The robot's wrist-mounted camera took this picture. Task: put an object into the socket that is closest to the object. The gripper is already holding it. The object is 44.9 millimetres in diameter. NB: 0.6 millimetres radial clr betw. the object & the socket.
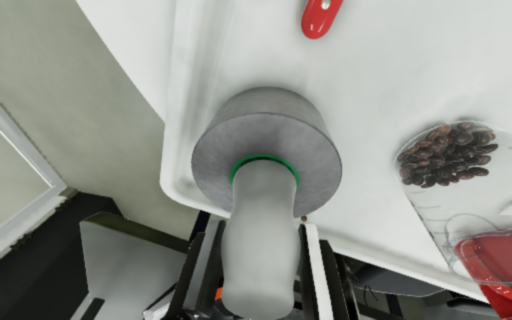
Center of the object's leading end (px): [264, 186]
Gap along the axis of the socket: 3.9 mm
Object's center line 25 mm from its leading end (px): [262, 213]
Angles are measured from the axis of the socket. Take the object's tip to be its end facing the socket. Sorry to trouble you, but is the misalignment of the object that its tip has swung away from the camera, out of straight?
Yes
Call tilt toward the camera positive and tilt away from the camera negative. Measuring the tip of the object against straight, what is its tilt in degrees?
-7°
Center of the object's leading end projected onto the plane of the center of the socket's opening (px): [264, 182]
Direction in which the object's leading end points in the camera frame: [0.08, -0.53, 0.85]
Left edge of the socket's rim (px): [232, 178]
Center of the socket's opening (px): [263, 181]
